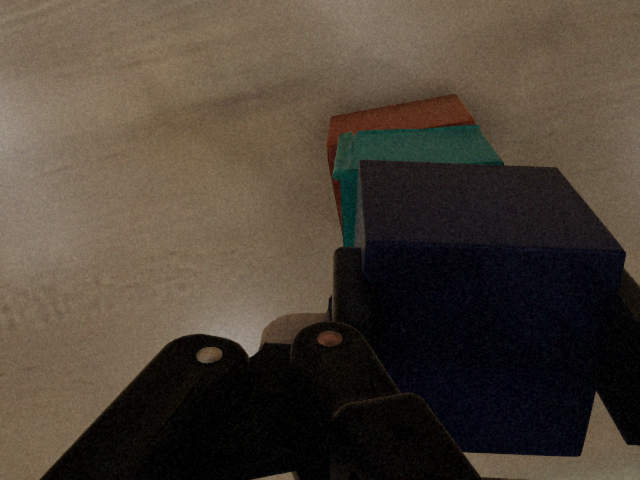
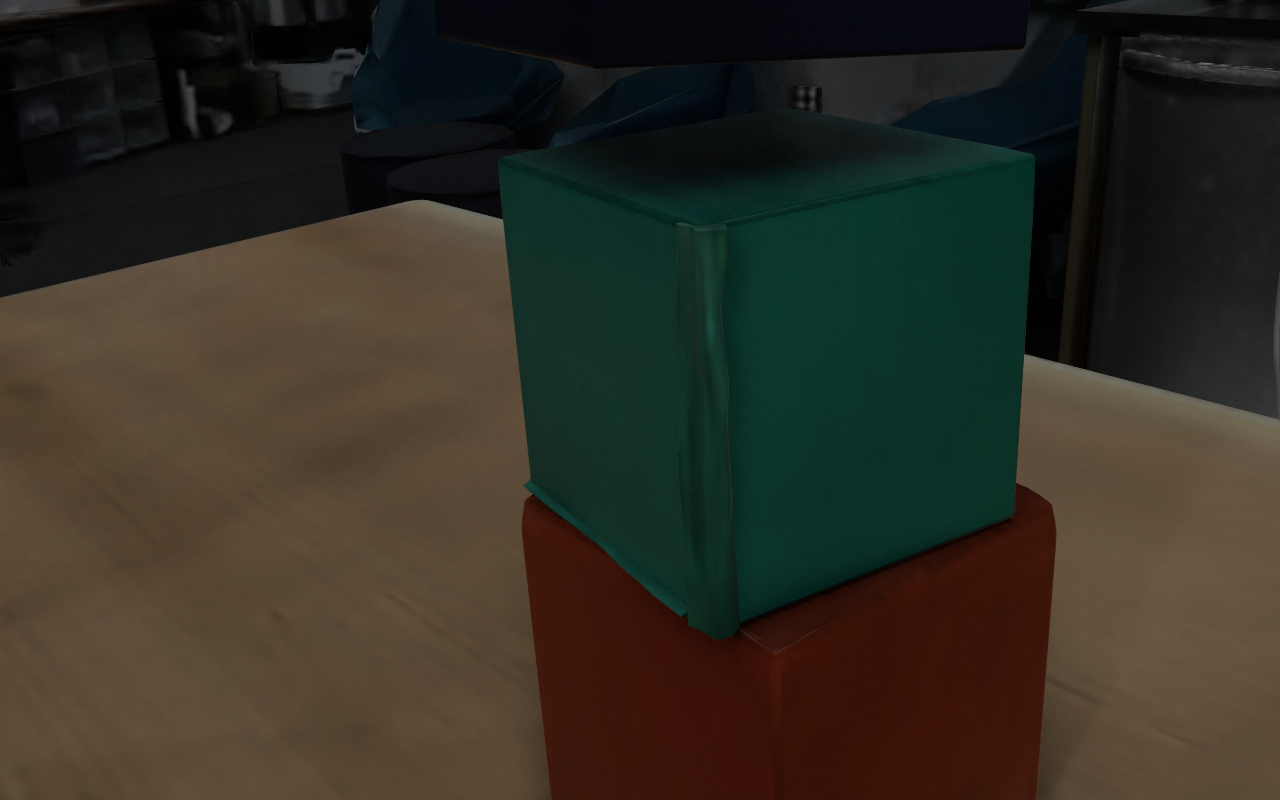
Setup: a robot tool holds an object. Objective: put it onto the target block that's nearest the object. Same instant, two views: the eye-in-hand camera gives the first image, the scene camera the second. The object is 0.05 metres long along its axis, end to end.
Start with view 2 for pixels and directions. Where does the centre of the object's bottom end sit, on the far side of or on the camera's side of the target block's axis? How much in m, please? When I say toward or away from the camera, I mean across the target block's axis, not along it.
Far side, 0.004 m
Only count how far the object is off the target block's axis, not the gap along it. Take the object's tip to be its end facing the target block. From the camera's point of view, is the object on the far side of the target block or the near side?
The far side
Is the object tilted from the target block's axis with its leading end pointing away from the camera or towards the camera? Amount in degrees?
Towards, 3 degrees
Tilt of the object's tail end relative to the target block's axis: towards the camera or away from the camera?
Away
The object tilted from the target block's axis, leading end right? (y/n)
No
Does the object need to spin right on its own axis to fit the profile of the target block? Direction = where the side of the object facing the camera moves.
Yes
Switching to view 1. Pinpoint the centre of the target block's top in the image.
(419, 242)
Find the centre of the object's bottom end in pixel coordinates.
(448, 252)
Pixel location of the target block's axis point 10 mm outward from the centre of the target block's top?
(422, 256)
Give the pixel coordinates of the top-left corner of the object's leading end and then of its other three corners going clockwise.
(358, 158), (558, 166), (528, 336), (349, 328)
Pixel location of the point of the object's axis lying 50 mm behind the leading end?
(479, 358)
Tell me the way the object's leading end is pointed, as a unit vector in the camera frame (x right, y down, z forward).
[0.03, -0.41, 0.91]
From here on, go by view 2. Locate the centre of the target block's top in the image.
(755, 155)
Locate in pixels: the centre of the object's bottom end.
(707, 44)
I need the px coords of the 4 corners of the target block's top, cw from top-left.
(491, 156), (788, 105), (1052, 154), (704, 231)
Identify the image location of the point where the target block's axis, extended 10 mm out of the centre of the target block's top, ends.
(753, 65)
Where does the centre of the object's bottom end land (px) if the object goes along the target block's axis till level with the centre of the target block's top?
(711, 149)
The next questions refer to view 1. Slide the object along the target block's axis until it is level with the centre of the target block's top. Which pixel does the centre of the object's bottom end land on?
(443, 236)
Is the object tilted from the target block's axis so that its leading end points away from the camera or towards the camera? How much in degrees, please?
Towards, 4 degrees
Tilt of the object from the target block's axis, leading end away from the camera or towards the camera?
Towards
